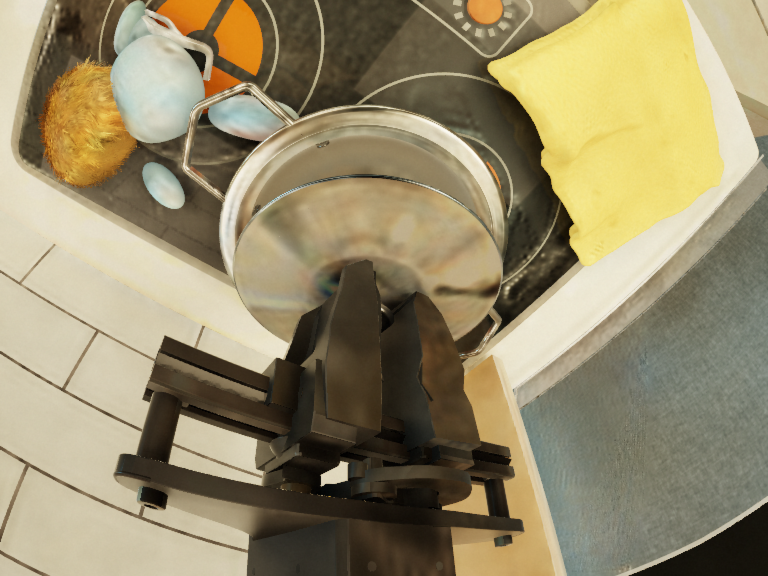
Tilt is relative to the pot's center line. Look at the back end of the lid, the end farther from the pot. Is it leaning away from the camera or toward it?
Away

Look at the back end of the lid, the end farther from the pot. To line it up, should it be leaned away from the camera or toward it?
Toward it

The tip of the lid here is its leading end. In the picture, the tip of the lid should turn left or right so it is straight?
left

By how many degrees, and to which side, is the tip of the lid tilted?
2° to the right
